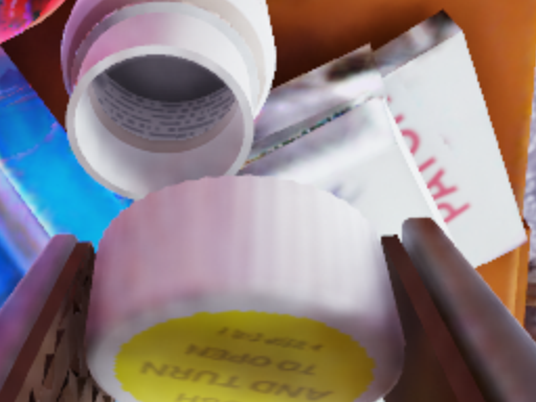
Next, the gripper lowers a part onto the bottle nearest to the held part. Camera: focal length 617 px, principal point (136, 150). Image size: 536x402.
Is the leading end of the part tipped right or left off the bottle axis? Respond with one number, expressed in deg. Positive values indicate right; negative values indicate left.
-1
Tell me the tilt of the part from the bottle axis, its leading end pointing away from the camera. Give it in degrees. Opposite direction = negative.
-11
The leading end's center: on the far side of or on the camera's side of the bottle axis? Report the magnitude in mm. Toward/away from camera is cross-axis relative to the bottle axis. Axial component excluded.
Far side, 5 mm
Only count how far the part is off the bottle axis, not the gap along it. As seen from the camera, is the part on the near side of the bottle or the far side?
far
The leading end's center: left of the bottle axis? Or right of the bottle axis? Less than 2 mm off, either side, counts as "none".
Right
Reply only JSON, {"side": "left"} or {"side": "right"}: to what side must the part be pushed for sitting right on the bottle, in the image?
{"side": "left"}
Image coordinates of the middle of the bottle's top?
(158, 131)
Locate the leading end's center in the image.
(235, 268)
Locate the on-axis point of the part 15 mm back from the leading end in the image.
(240, 376)
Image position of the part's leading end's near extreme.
(247, 174)
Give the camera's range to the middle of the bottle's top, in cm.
10.2 cm
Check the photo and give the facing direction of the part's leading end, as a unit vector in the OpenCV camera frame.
[0.07, -0.71, 0.70]
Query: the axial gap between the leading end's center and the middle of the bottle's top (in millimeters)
25 mm
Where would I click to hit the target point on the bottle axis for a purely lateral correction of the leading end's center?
(146, 236)
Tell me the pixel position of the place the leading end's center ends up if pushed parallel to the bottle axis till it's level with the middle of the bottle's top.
(229, 159)
